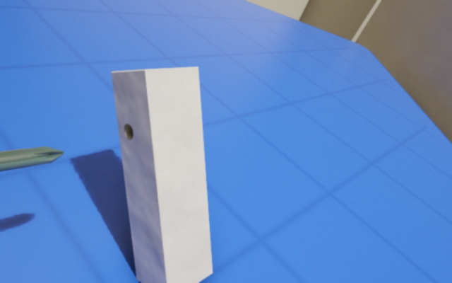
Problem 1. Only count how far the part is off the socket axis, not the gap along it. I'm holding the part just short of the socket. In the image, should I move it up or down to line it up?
up

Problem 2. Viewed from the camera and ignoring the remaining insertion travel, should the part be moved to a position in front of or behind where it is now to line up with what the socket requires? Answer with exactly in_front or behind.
behind

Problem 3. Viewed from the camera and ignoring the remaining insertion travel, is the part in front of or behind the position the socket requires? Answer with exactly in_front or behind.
in_front

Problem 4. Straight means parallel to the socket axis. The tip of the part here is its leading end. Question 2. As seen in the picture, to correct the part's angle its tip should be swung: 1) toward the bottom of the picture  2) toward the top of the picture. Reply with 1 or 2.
2
